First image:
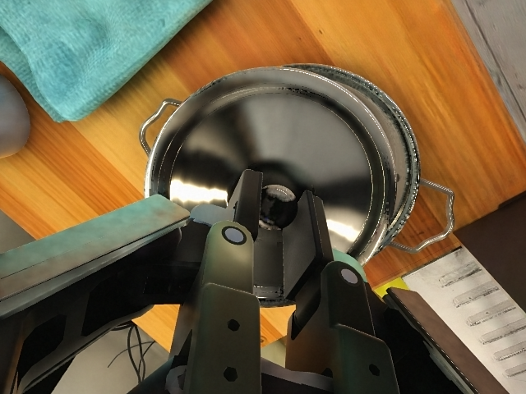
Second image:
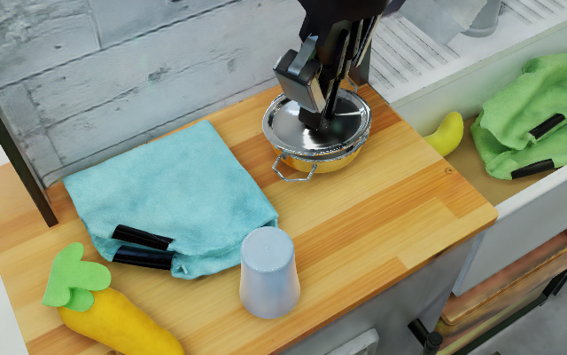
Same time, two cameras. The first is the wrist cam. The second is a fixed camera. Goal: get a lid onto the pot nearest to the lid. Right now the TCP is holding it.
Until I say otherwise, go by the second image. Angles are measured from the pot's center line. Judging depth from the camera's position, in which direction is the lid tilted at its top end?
Away from the camera's position
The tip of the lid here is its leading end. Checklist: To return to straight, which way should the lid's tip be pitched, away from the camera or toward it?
The tip should be pitched 8° away from the camera.
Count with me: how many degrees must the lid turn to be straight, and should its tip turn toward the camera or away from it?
8 degrees, away from the camera.
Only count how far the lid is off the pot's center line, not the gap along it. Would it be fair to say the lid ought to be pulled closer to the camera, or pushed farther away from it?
pushed
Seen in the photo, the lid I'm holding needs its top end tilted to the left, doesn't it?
No
